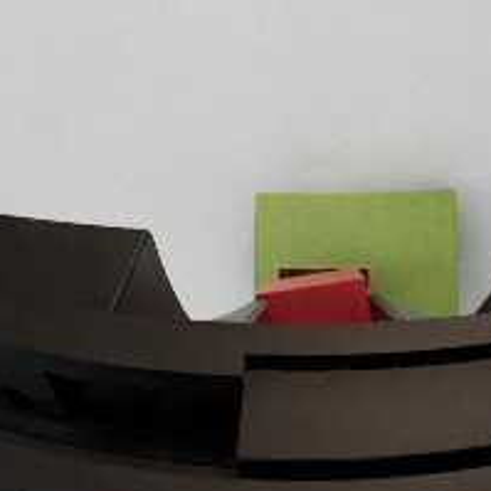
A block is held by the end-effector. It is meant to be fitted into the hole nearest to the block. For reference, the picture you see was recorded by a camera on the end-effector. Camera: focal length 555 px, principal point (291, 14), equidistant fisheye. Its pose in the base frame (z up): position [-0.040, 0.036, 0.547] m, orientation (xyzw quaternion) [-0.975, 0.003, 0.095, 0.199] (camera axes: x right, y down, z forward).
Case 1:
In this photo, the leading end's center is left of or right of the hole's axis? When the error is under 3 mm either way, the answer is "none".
none
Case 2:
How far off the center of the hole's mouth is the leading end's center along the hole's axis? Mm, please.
Hard to tell when looking along the axis: probably 0 to 15 mm. A look from the side would help.
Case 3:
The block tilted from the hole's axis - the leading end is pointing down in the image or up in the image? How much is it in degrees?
Unclear from this view: somewhere between 26.0 degrees up and 8.0 degrees down. I'd look again from closer, or from another side.
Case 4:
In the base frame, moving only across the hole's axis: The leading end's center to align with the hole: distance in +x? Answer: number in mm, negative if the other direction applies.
-0.1
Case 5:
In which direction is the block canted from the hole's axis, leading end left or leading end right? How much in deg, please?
Can't tell exactly from this view: somewhere between 34.0 degrees left and 0.0 degrees. A closer look or another angle would help.
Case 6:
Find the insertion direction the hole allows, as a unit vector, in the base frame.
[0.00, 0.00, -1.00]
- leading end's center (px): (317, 320)
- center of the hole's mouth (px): (322, 314)
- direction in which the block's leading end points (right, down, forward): [0.05, 0.34, 0.94]
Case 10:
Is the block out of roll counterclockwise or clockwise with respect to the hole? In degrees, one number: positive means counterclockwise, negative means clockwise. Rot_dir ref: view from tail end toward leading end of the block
9.6
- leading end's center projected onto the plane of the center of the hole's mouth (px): (322, 315)
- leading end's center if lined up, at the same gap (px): (317, 319)
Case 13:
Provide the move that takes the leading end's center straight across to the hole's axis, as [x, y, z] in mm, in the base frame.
[-0.1, 0.3, 0.0]
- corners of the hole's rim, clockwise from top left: (278, 268), (368, 268), (367, 359), (276, 357)
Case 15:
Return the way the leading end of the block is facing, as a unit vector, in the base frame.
[-0.14, 0.05, -0.99]
